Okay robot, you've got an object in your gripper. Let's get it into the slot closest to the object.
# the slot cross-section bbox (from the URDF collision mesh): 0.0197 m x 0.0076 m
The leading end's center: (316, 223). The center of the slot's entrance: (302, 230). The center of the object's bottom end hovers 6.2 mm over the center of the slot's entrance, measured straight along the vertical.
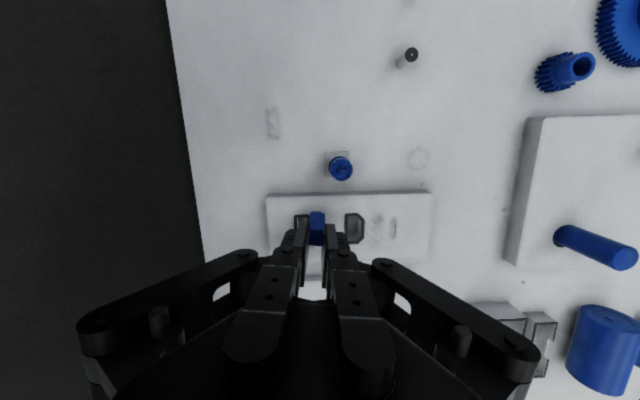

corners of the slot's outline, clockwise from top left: (296, 217), (307, 217), (308, 243), (297, 243)
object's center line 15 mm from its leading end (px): (316, 231)
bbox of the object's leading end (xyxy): [310, 210, 321, 236]
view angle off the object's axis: 17.1°
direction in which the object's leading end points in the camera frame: [-0.02, -0.20, 0.98]
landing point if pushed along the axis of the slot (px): (316, 220)
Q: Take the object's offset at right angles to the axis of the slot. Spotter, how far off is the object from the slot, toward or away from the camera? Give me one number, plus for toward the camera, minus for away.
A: +7.7 mm
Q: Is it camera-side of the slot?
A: Yes.
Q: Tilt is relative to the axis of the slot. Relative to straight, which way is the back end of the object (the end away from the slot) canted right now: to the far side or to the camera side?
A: Camera side
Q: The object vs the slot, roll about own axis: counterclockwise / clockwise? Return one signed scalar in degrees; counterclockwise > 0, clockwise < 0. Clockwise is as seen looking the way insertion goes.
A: -6.0
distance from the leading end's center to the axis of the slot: 12.0 mm
